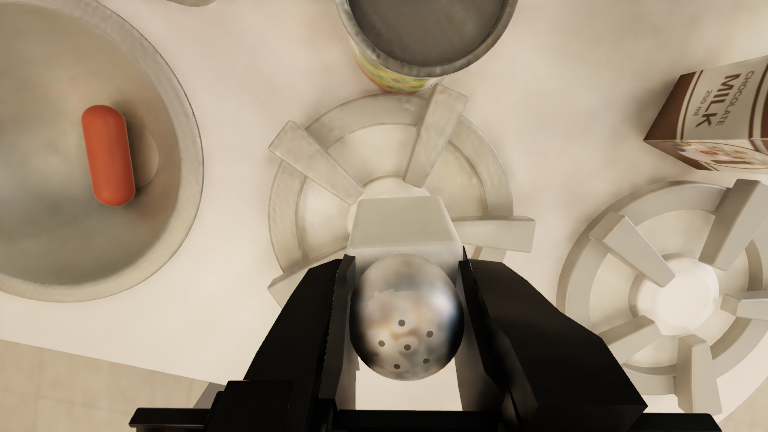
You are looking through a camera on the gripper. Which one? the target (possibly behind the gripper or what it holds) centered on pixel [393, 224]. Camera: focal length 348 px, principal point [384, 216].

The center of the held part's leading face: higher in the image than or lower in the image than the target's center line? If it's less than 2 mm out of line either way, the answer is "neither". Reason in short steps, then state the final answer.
Leading end at [400, 237], target at [393, 224]
Gap along the axis ≈ 38.6 mm
Pushed straight on, it lands at [394, 218]
Its miss has a component of 6.2 px up in the image
Scale that way ≈ 1.89 px/mm
Offset = 6.2 / 1.89 = 3.3 mm
Final answer: Higher
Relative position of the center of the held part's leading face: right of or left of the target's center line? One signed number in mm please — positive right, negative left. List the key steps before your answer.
Leading end at [400, 237], target at [393, 224]
Gap along the axis ≈ 38.6 mm
Pushed straight on, it lands at [394, 218]
Its miss has a component of 0.9 px right
Scale that way ≈ 1.93 px/mm
Offset = 0.9 / 1.93 = 0.5 mm
Final answer: 0.5
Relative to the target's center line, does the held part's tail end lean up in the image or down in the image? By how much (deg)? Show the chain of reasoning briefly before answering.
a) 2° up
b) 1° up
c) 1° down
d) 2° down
Leading end at [400, 237]
50 mm back along its center line: [405, 290]
If it were straight, that would be at [417, 285]
The difference has a component of 4.8 px down in the image
At about 3.52 px/mm, that's 4.8 / 3.52 = 1.4 mm
Its tail end leans asin(1.4 / 50) = 2° that way, so its leading end points up in the image
Final answer: d
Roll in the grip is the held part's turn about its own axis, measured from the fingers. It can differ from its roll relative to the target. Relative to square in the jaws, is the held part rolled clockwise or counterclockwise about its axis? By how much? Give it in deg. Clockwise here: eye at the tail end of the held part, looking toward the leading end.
Counterclockwise, 2°
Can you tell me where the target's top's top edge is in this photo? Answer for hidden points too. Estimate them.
[393, 190]
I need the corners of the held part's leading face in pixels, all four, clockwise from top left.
[356, 198], [441, 194], [442, 274], [362, 277]
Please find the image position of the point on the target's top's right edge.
[427, 224]
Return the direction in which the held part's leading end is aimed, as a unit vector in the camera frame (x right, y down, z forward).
[0.02, -0.22, 0.97]
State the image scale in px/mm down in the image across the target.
1.9
